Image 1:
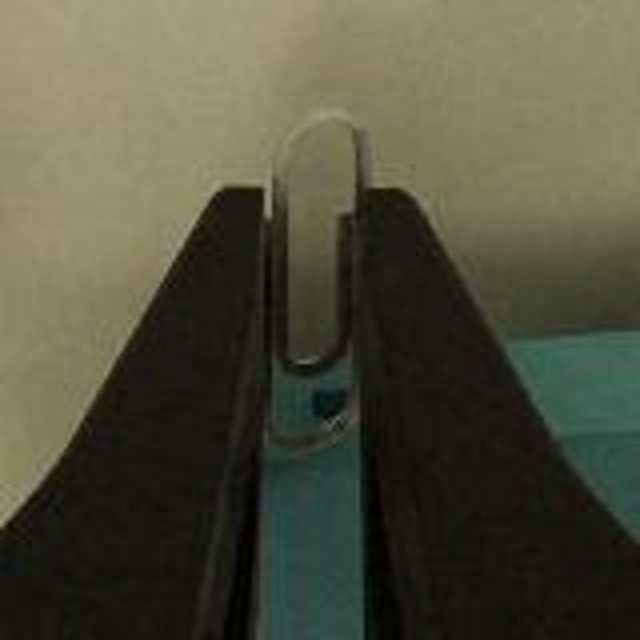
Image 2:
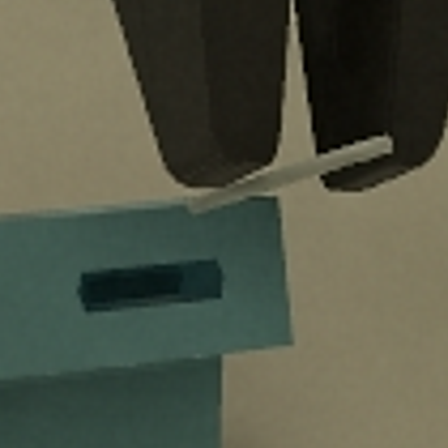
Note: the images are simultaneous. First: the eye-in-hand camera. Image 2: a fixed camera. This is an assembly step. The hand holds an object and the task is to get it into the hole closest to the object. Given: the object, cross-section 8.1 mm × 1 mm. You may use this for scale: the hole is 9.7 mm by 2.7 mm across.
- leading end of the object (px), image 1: [311, 449]
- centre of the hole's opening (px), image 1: [375, 400]
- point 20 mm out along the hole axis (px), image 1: [378, 168]
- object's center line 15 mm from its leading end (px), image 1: [312, 283]
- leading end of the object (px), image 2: [228, 195]
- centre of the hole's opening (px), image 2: [151, 285]
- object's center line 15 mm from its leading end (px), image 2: [293, 174]
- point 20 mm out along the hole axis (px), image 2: [235, 294]
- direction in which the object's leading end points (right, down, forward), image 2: [-0.41, 0.03, 0.91]
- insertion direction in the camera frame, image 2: [-0.42, -0.06, 0.91]
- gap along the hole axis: 1.2 mm
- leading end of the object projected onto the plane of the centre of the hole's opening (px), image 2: [223, 195]
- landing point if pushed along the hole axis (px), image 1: [311, 463]
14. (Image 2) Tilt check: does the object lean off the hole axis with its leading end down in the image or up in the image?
down
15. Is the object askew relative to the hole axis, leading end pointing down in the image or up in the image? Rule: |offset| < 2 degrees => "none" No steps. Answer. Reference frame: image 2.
down
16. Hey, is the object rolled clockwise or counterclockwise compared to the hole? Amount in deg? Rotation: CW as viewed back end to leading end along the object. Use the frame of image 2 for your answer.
12 degrees counterclockwise
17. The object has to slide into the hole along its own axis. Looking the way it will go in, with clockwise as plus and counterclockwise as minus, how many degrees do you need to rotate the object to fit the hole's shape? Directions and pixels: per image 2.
+12°
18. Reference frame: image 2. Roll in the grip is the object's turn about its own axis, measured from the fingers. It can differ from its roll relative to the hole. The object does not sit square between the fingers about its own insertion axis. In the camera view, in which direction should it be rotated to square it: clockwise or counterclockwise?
Clockwise
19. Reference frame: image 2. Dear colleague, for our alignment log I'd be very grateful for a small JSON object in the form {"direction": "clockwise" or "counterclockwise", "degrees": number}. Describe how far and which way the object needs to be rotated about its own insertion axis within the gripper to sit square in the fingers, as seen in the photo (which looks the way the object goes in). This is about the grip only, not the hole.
{"direction": "clockwise", "degrees": 18}
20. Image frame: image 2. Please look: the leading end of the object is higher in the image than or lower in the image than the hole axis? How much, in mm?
5.9 mm higher
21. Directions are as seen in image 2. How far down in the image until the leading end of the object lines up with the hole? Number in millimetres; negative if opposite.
5.9
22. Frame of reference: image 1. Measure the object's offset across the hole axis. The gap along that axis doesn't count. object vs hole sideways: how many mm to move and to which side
4.6 mm, right
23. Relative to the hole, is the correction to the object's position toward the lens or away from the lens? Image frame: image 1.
Away from the lens
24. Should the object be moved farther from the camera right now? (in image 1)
Yes
